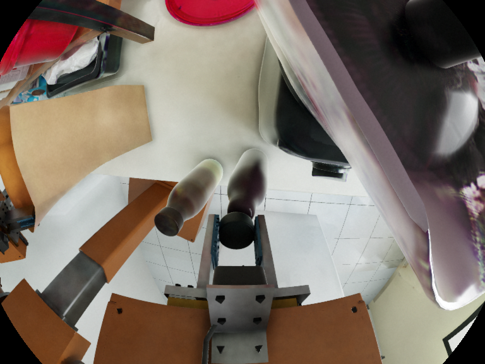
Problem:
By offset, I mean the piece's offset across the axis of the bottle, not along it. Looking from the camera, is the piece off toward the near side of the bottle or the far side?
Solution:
Far side
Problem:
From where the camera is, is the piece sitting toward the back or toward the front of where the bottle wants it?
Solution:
back
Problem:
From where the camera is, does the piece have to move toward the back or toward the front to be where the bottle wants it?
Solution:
front
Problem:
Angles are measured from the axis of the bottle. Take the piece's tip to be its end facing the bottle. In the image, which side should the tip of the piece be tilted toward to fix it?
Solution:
Right
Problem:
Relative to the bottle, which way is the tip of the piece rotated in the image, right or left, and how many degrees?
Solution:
Left, 9 degrees
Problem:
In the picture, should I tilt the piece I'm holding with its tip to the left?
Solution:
No
